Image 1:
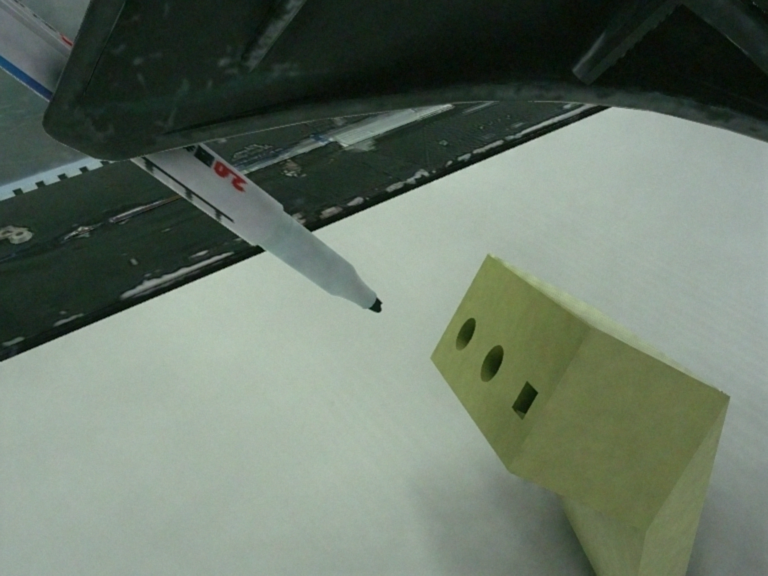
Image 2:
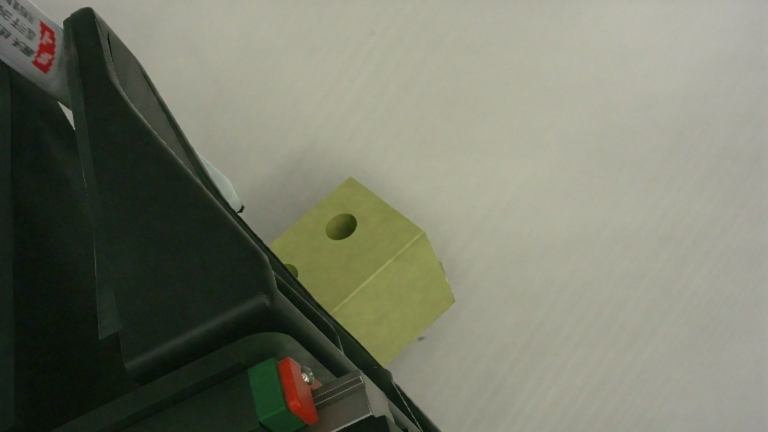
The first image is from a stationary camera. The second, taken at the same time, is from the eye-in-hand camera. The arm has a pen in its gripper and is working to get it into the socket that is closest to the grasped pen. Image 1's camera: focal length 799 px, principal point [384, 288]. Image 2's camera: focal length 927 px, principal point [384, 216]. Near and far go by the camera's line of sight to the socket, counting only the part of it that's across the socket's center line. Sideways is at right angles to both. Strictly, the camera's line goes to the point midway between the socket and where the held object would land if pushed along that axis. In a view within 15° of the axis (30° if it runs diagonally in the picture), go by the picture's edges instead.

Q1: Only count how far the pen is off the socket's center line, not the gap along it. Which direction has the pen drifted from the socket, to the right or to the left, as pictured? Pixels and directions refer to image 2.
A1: It has drifted to the right.

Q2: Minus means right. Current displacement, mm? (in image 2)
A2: -0.7 mm

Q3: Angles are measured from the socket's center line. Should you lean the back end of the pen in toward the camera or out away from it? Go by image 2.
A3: away

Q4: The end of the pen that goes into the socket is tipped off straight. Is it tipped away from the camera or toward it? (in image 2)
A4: away

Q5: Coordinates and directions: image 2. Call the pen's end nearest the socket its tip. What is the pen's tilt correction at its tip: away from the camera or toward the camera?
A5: The tip needs 14° toward the camera.

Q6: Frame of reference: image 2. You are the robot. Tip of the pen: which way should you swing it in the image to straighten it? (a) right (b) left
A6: b
